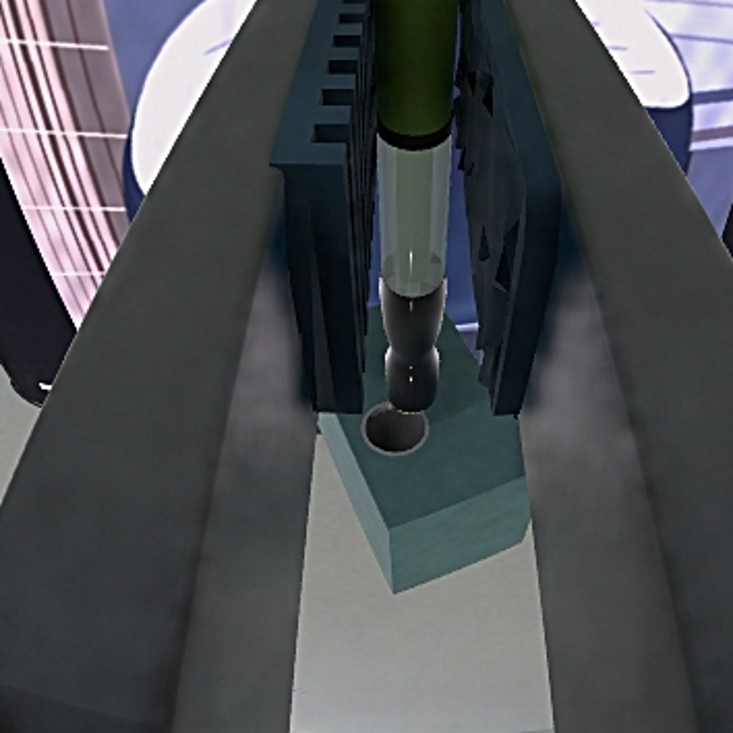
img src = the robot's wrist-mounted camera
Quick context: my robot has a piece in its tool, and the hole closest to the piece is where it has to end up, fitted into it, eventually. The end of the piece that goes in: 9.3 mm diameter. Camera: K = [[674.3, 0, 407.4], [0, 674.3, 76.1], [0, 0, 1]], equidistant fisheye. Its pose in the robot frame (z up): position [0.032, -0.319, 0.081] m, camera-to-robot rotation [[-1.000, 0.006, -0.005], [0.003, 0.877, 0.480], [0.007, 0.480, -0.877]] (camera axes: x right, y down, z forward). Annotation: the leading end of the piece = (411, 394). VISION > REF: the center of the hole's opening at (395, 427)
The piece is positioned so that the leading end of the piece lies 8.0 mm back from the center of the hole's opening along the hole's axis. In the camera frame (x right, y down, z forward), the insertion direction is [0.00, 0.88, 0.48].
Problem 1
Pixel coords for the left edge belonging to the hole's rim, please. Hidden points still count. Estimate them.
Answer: (364, 427)
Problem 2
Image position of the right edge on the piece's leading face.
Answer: (436, 394)
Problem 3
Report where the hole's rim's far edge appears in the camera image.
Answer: (395, 403)
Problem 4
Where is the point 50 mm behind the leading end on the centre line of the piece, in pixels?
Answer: (413, 228)
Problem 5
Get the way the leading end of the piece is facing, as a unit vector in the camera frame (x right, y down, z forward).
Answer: [0.00, 0.80, 0.60]
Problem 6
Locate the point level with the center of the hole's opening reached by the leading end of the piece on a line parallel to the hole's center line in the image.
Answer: (411, 416)
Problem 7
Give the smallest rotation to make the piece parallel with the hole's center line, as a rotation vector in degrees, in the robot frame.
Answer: [8, 0, 0]
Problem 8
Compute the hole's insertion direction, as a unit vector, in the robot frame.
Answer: [0.00, 1.00, 0.00]
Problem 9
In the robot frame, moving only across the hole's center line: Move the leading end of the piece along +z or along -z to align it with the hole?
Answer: +z
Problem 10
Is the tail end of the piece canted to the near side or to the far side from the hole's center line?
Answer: Near side
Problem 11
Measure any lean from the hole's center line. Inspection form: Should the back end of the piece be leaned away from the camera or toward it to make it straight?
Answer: The back end should be leaned 7.9° away from the camera.
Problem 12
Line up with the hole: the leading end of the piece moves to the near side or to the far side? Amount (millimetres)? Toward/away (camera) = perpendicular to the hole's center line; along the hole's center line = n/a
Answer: Near side, 2.6 mm
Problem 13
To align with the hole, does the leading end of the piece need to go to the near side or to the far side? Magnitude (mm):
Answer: Near side, 2.6 mm
